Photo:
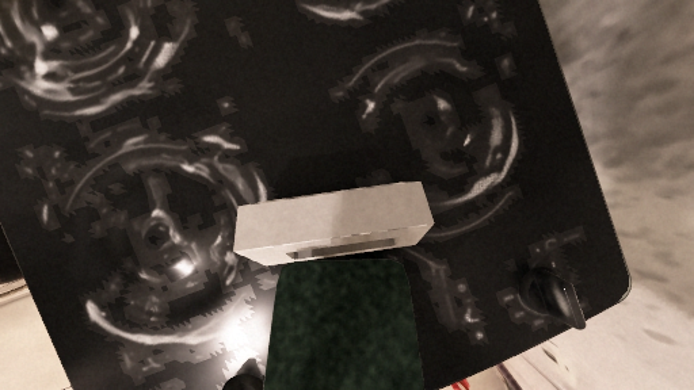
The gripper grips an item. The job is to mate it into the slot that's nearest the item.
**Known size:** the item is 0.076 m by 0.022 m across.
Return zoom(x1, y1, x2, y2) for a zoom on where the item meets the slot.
zoom(180, 110, 460, 390)
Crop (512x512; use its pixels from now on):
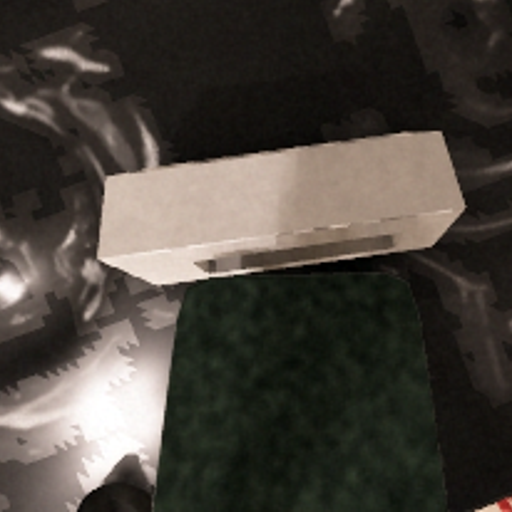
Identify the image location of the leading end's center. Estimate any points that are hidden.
(298, 278)
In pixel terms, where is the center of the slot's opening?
(300, 254)
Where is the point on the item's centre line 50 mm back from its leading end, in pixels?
(299, 457)
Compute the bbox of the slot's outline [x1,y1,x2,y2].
[191, 232, 404, 274]
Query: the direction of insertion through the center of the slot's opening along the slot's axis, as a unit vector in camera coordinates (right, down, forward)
[-0.13, -0.88, 0.46]
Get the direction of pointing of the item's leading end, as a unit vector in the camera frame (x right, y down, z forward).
[-0.02, -0.88, 0.48]
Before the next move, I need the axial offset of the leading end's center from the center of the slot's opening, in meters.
0.0110 m
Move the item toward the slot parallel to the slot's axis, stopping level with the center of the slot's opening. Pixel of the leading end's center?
(294, 247)
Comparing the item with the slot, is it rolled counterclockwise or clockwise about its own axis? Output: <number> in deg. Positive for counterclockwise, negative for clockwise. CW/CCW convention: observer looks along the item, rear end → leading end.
-2
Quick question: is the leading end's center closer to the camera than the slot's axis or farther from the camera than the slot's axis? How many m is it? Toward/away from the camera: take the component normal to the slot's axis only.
Can't tell exactly from this view: probably between 0.0250 m closer and 0.0090 m closer. I'd look again from closer, or from another side.
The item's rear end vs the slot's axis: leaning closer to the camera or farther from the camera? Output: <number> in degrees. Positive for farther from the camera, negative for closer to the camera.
-2
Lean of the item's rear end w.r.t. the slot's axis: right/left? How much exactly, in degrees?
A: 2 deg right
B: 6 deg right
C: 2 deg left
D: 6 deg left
D
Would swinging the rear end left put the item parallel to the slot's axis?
No
